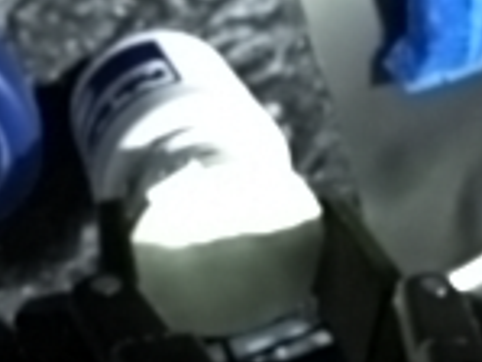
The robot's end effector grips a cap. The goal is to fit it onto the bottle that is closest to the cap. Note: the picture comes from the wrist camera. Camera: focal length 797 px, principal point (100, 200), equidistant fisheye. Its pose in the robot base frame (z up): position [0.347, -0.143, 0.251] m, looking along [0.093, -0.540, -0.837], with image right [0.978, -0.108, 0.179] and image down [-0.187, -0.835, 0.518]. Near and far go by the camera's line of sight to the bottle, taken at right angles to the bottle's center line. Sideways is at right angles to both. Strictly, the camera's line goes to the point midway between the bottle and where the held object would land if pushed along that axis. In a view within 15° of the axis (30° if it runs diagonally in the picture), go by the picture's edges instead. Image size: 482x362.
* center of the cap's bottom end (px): (222, 239)
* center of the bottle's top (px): (214, 221)
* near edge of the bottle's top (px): (181, 160)
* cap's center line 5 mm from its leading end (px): (226, 252)
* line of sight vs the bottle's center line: 38°
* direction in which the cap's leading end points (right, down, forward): [-0.04, -0.50, 0.86]
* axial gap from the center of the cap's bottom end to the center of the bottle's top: 8 mm
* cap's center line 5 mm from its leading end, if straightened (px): (229, 252)

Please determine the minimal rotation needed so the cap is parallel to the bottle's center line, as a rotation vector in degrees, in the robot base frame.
[3, 8, 0]

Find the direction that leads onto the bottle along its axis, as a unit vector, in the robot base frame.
[0.00, 0.00, -1.00]

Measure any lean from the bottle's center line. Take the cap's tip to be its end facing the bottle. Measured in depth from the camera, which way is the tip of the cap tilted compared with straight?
Away from the camera

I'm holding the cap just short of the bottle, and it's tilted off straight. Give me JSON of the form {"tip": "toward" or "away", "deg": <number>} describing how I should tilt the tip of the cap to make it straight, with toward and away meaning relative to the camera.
{"tip": "toward", "deg": 5}

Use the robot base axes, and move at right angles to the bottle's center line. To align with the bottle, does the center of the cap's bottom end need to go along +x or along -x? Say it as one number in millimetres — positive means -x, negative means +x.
-1

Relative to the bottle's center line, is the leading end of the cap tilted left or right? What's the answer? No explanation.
right

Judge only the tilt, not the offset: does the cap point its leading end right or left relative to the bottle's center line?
right
